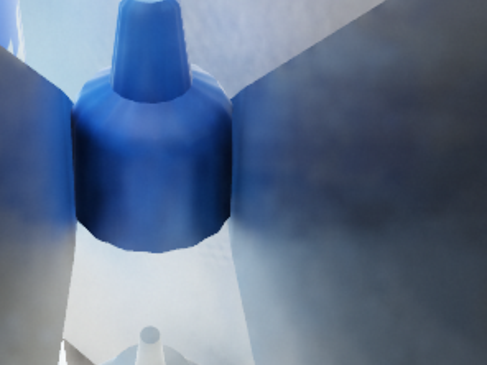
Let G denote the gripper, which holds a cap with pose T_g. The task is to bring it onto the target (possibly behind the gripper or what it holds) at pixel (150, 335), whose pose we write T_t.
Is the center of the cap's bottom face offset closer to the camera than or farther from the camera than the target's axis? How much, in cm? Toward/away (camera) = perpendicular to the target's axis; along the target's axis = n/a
0.0 cm

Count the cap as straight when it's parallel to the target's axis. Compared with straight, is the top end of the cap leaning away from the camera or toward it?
Away

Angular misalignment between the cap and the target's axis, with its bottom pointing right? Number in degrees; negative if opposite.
+1
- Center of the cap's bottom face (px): (152, 195)
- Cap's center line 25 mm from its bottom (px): (150, 16)
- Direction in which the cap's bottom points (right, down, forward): [0.04, 0.81, 0.58]
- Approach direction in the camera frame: [0.03, 0.71, 0.70]
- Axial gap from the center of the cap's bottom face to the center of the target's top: 3.2 cm
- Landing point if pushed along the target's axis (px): (152, 333)
